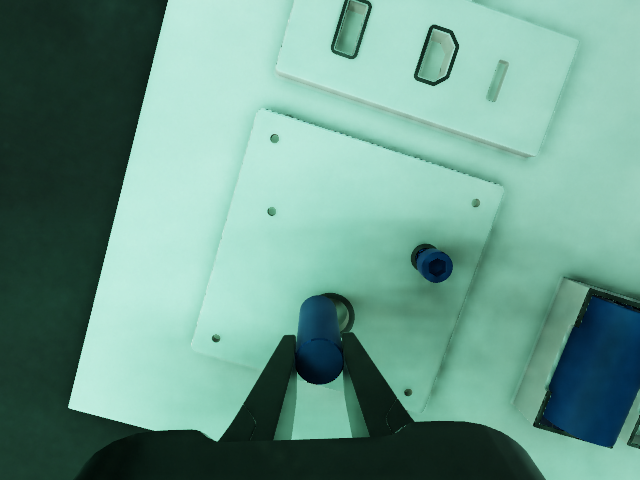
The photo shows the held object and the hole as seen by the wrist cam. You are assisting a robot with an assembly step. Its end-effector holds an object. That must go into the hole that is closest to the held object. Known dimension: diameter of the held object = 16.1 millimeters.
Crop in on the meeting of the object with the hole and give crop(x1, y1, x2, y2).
crop(260, 230, 400, 370)
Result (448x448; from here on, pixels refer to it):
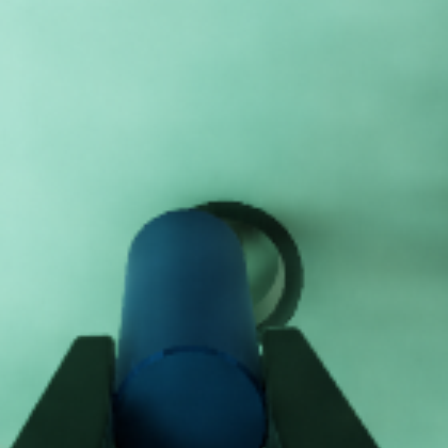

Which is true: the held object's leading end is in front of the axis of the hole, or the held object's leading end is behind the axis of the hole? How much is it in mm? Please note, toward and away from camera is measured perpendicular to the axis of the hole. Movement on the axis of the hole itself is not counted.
3.7 mm in front

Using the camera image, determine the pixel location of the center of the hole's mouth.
(223, 278)

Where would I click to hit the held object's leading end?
(186, 265)

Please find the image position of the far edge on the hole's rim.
(230, 337)

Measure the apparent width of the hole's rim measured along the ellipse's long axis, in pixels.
124

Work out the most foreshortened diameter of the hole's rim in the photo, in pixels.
118

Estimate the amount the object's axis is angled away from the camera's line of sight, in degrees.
19

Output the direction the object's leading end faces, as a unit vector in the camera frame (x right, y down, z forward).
[-0.01, -0.16, 0.99]

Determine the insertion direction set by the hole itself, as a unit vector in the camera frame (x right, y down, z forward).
[-0.03, -0.15, 0.99]

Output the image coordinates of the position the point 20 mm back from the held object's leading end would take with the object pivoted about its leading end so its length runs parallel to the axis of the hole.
(190, 317)

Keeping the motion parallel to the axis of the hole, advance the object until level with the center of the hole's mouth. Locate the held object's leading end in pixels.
(185, 257)
